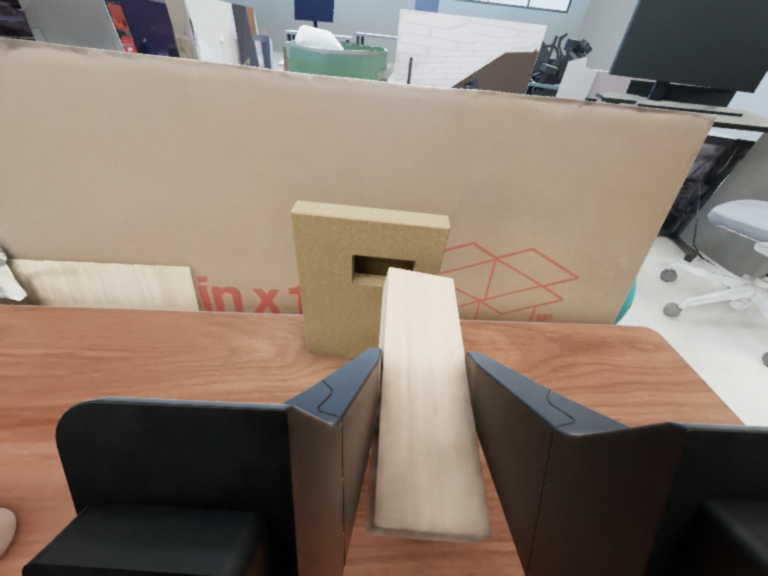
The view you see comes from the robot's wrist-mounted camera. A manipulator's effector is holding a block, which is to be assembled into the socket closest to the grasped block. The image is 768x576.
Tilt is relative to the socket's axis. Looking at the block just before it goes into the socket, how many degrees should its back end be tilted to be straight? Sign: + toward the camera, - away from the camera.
+6°

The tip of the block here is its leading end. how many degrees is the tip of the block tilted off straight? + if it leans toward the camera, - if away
+6°

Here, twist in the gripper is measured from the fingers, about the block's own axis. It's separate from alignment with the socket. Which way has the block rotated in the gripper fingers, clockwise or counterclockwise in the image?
Clockwise

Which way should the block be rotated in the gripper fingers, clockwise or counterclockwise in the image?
Counterclockwise

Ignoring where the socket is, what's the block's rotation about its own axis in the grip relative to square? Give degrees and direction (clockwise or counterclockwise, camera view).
12° clockwise

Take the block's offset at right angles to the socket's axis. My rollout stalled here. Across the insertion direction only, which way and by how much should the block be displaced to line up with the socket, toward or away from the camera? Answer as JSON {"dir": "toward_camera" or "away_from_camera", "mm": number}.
{"dir": "away_from_camera", "mm": 16.6}

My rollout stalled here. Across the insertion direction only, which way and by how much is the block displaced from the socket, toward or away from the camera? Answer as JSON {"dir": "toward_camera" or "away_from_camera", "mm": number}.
{"dir": "toward_camera", "mm": 16.6}

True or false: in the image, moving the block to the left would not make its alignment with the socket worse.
True

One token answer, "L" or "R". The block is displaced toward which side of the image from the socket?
R

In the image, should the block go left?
Yes

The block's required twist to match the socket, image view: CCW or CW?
CCW
